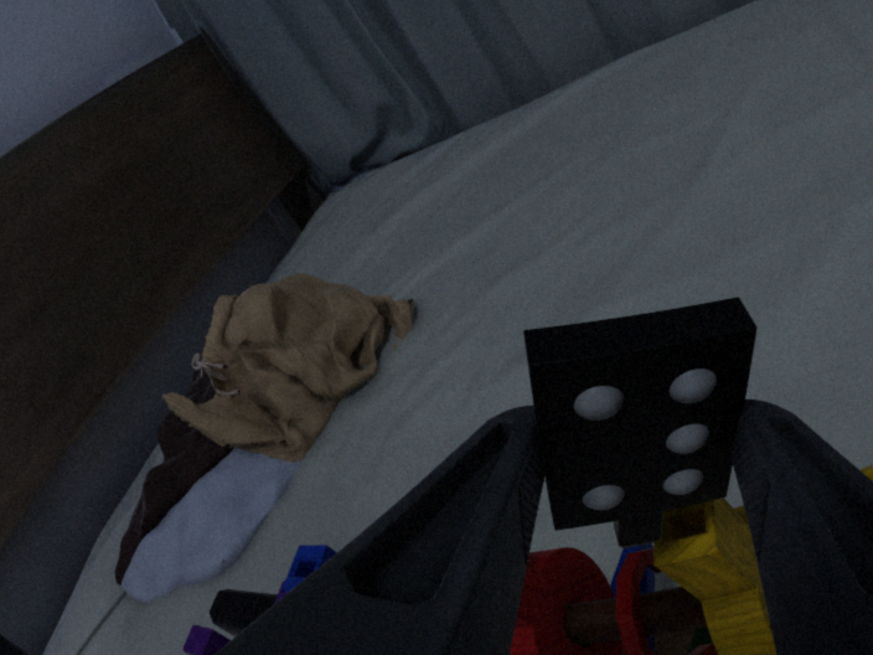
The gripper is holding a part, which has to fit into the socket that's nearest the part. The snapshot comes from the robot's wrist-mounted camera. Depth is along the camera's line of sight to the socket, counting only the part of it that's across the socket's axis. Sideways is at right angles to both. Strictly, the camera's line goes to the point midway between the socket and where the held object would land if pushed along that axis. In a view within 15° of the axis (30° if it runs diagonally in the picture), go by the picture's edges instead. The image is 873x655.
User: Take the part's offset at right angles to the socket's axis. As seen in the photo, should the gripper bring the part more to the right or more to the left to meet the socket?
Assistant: It should bring it more to the right.
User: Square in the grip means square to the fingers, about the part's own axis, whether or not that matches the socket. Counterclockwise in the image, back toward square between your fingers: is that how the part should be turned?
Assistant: No
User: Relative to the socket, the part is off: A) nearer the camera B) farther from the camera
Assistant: A
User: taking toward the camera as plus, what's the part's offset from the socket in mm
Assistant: +5.3 mm
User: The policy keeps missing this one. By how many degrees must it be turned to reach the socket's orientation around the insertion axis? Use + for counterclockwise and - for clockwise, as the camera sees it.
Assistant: -14°
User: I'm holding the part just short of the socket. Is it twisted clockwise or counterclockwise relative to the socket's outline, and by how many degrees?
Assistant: Counterclockwise, 14 degrees.
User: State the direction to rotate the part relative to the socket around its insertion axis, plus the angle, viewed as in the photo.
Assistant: clockwise, 14°
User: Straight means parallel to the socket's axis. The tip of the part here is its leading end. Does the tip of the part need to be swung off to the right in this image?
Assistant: Yes.
